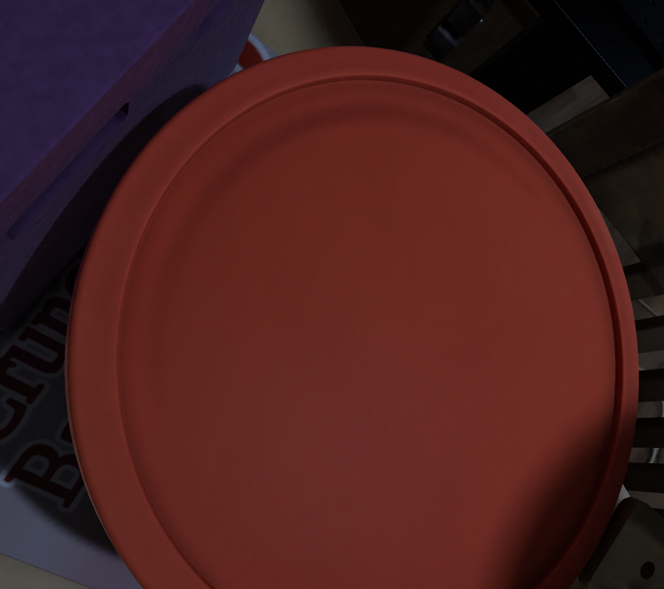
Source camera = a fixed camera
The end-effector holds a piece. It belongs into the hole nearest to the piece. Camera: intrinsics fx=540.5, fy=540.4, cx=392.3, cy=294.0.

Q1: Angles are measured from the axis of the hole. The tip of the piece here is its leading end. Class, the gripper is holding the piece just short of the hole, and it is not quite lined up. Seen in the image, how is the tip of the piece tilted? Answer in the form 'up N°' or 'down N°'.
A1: up 3°
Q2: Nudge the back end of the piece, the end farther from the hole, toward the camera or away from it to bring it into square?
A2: Away from it
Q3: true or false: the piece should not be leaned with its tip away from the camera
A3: true
